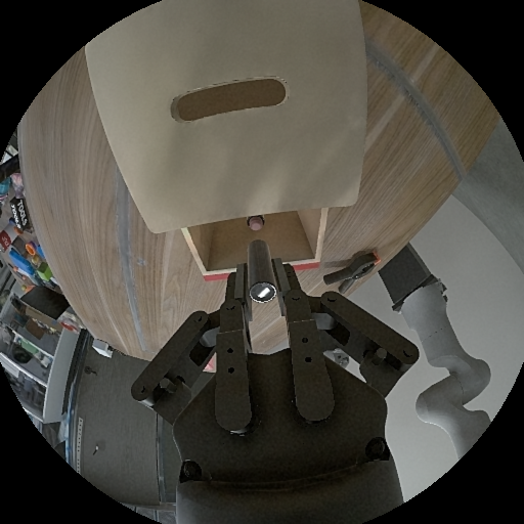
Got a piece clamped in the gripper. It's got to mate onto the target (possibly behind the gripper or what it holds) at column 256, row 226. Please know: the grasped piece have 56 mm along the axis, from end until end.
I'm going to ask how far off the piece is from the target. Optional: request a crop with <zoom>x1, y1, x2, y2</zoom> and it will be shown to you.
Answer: <zoom>200, 210, 310, 320</zoom>
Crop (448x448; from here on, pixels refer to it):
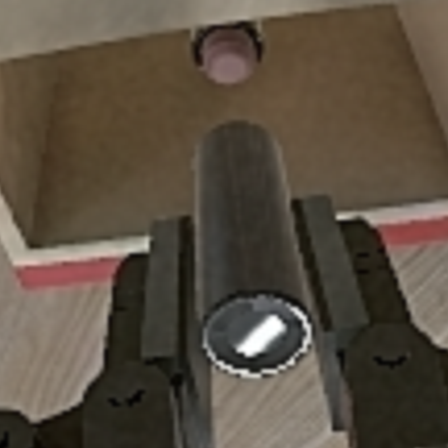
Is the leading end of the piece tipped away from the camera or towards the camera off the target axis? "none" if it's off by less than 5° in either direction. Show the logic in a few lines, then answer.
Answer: If it were straight, the piece would be seen about 43° from end-on
It's seen about 29° from end-on
Its rear end leans 43 - 29 = 14° towards the camera, so its leading end points away from the camera
=> away
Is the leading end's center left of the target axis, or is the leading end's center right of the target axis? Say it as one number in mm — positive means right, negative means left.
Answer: 0.3
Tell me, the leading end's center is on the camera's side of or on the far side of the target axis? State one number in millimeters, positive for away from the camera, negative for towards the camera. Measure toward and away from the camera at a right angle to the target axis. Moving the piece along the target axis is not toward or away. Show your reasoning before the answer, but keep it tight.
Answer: Leading end at (237, 160), target at (229, 69)
Gap along the axis ≈ 12.6 mm
Pushed straight on, it lands at (234, 122)
Its miss has a component of 53.0 px away from the camera
Scale that way ≈ 3.58 px/mm
Offset = 53.0 / 3.58 = 14.8 mm
=> 14.8
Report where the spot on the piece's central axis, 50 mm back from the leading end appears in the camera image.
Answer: (254, 311)
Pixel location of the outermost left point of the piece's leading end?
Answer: (194, 163)
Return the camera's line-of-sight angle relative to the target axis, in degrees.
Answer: 36°
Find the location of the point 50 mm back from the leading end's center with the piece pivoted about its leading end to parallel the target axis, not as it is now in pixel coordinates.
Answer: (253, 358)
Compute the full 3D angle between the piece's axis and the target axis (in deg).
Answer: 14°
